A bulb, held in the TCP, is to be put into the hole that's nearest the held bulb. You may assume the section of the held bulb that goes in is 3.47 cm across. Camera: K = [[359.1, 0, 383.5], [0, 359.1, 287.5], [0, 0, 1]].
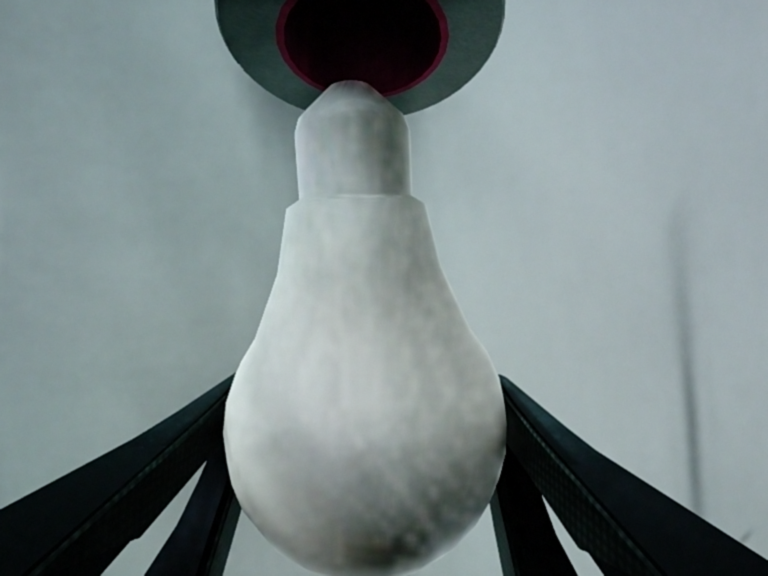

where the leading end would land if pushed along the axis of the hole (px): (349, 42)
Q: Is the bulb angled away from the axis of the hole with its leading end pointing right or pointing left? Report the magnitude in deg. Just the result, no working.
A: left, 1 deg
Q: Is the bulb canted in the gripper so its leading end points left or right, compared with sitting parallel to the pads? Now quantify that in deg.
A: left, 4 deg
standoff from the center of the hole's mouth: 11 mm
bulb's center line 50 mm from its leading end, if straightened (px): (356, 313)
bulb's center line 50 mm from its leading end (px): (362, 309)
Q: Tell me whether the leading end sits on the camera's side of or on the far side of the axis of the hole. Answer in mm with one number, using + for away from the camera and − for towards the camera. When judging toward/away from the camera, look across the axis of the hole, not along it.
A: -2
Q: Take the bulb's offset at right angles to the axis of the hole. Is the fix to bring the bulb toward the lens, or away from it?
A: Away from the lens, 2 mm.
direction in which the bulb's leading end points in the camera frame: [-0.05, -0.99, -0.12]
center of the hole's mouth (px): (363, 48)
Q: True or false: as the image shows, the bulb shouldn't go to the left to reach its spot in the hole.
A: True
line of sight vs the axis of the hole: 52 deg
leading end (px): (350, 90)
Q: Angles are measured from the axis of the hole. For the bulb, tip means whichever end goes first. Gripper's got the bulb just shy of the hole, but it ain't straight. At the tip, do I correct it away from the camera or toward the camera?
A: Away
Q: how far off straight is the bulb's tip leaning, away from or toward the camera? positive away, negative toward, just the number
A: -11°
